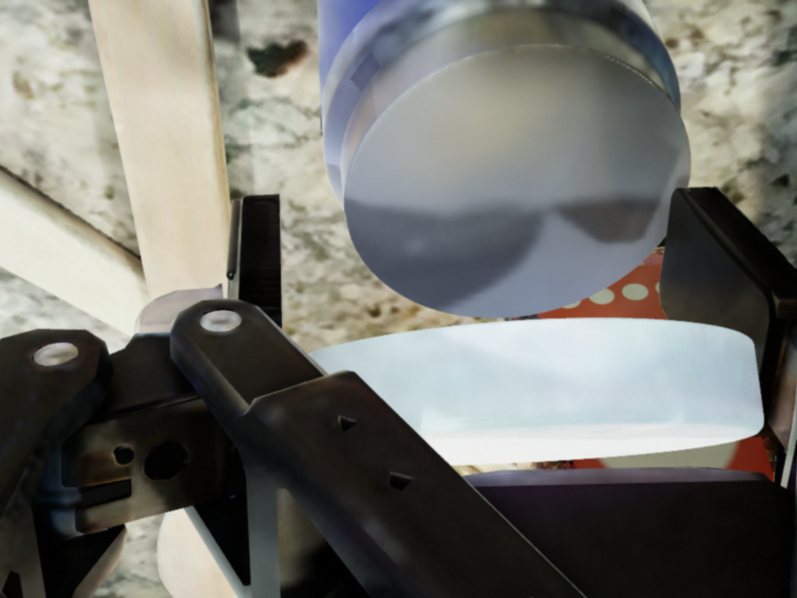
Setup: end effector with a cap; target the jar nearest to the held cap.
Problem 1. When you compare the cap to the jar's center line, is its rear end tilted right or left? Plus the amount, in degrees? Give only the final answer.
9° left

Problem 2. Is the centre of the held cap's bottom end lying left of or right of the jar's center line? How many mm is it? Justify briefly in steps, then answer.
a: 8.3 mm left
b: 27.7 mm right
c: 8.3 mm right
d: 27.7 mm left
Leading end at (503, 364), jar at (516, 197)
Gap along the axis ≈ 35.5 mm
Pushed straight on, it lands at (467, 206)
Its miss has a component of 50.0 px left
Scale that way ≈ 6.02 px/mm
Offset = 50.0 / 6.02 = 8.3 mm
So: a

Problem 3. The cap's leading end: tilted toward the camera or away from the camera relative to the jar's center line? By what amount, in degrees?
32° toward

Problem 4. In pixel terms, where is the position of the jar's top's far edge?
(545, 316)

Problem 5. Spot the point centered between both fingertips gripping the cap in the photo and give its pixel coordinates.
(468, 233)

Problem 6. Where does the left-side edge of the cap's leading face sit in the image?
(278, 380)

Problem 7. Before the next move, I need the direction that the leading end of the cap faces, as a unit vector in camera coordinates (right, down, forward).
[-0.03, -0.94, 0.33]

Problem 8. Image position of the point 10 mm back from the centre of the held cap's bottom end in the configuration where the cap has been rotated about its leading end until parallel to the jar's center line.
(516, 421)
